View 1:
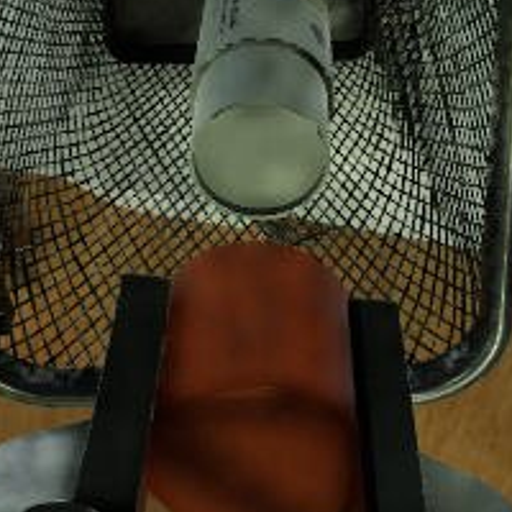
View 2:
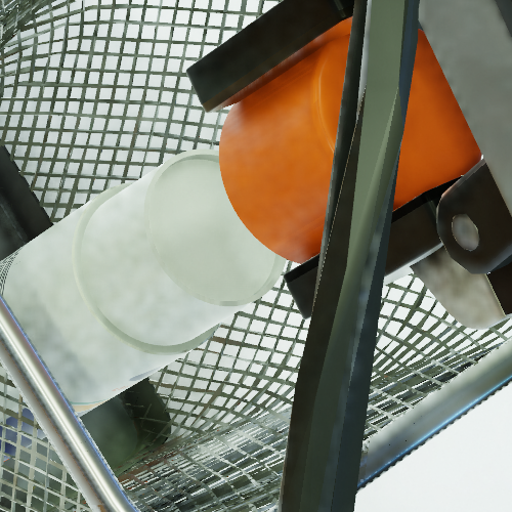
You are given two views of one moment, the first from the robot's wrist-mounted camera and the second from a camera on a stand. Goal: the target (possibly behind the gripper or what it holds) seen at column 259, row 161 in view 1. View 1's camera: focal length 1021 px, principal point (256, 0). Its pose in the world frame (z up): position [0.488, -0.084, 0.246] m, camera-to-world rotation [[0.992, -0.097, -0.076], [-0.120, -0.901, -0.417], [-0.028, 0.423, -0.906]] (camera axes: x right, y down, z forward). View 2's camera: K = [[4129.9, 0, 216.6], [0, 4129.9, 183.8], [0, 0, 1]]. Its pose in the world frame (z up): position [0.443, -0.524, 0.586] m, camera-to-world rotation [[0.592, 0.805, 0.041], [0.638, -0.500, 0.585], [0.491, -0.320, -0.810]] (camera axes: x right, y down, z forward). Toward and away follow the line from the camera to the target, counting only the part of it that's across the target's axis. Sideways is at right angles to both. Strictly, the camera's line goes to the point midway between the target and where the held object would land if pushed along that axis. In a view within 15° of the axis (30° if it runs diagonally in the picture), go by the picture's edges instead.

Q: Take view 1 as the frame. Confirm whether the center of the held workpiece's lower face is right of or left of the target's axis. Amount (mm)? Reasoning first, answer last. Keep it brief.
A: Leading end at (255, 318), target at (259, 161)
Gap along the axis ≈ 31.5 mm
Pushed straight on, it lands at (260, 186)
Its miss has a component of 2.6 px right
Scale that way ≈ 5.95 px/mm
Offset = 2.6 / 5.95 = 0.4 mm
=> 0.4 mm right

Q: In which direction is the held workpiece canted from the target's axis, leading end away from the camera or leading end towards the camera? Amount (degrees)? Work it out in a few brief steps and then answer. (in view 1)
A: If it were straight, the held workpiece would be seen about 42° from end-on
It's seen about 42° from end-on
Its rear end leans 42 - 42 = 0°
=> 0 deg

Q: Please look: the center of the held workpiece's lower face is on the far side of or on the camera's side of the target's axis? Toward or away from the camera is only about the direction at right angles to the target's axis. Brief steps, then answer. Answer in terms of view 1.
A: View 1: leading end at (255, 318), target at (259, 161)
View 2: leading end at (304, 172), target at (216, 227)
Let g be the gap along the axis, d the offset away from view 1's camera, and s the offset to the right in view 1
s ≈ 0.4 mm
In view 1 it looks 21.8 mm out along the axis: 0.56 g + 0.83 d = 21.8
In view 2 it looks 14.2 mm out along the axis: 0.58 g - 0.81 d - 0.05 s = 14.2
Solving: g = 31.5 mm, d = 5.0 mm
=> far side

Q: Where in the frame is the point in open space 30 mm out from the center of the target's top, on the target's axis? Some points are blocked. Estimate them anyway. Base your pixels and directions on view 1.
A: (254, 282)

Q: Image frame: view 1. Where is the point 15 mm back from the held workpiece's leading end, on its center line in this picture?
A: (253, 400)

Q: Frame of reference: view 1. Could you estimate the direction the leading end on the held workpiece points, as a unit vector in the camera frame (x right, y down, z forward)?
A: [0.02, -0.42, 0.91]

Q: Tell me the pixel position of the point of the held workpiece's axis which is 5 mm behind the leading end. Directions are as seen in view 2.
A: (323, 160)

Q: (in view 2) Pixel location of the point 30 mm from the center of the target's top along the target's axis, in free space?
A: (323, 159)

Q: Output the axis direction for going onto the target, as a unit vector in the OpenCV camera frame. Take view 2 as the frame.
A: [-0.49, 0.32, 0.81]

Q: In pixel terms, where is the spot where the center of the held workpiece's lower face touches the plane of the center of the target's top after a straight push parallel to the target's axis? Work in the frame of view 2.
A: (192, 243)
